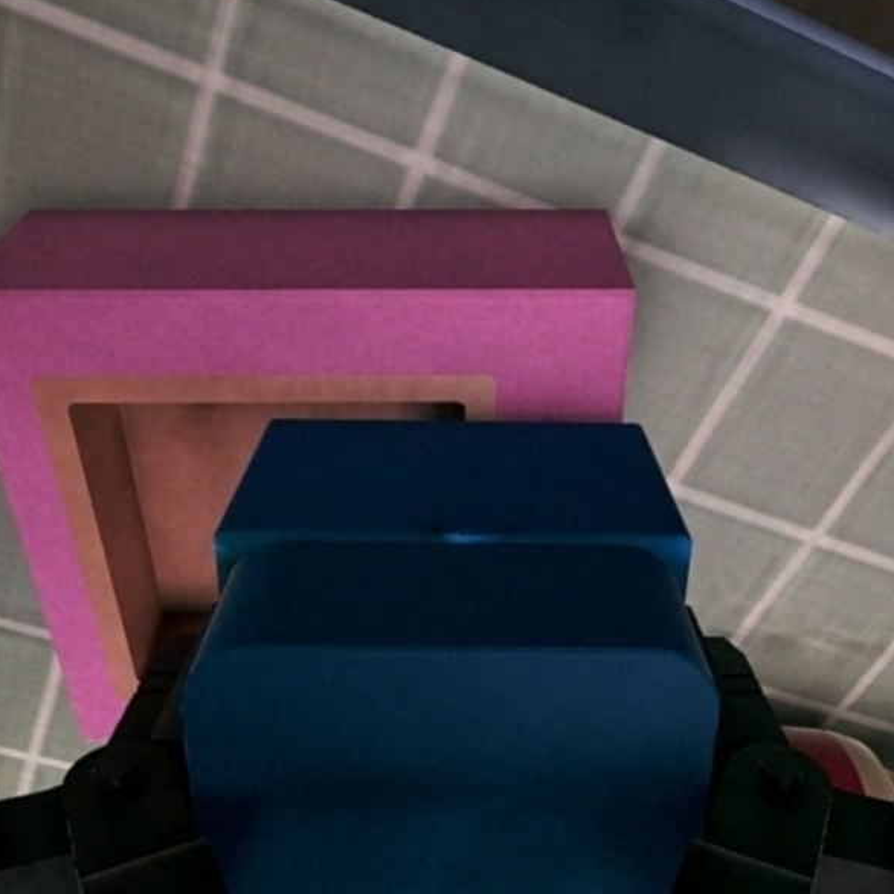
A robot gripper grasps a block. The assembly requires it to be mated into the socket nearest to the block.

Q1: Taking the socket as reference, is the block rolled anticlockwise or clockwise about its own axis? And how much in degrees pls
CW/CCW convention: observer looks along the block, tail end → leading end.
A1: 1° clockwise

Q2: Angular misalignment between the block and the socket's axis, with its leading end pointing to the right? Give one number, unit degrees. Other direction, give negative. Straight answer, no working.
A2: 1

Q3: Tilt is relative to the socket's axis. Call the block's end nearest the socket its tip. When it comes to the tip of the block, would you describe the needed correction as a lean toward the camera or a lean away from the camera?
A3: Toward

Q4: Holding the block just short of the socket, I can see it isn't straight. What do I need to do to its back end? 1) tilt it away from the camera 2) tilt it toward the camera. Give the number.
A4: 1
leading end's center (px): (454, 581)
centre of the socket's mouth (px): (286, 555)
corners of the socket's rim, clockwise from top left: (65, 402), (465, 401), (466, 680), (137, 683)
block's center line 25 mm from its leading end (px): (452, 669)
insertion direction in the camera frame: [-0.02, -0.52, 0.85]
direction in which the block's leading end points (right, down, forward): [-0.02, -0.37, 0.93]
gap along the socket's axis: 6.3 mm
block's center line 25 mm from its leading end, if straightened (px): (453, 689)
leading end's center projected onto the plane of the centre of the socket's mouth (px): (454, 558)
